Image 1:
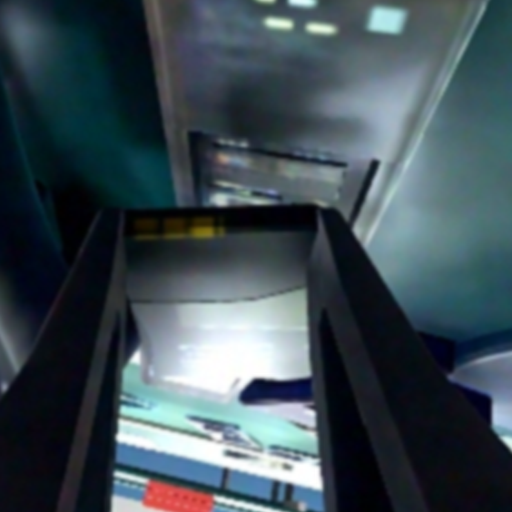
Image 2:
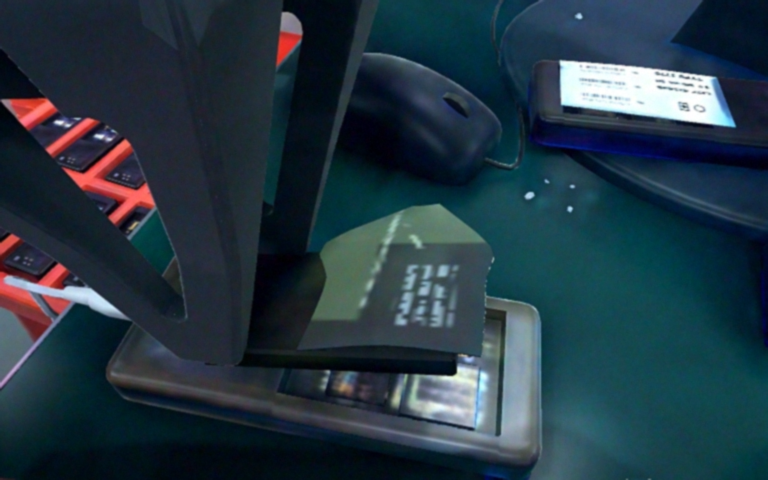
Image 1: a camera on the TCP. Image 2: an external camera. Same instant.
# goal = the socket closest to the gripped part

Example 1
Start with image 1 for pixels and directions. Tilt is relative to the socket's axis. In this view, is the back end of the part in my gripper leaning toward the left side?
No

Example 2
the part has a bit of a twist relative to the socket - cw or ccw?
ccw

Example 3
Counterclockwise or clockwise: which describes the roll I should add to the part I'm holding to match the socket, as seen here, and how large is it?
Clockwise, 2°.

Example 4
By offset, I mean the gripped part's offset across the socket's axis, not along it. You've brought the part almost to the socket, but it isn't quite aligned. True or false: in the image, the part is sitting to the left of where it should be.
True

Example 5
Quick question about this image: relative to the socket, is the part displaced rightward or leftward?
It's displaced leftward.

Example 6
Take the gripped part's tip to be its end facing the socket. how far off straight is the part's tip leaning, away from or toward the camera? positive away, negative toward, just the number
+12°

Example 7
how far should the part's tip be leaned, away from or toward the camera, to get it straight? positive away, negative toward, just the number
-12°

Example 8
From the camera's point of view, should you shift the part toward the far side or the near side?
The far side

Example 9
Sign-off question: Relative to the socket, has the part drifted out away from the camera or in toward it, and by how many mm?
In toward the camera, 11.9 mm
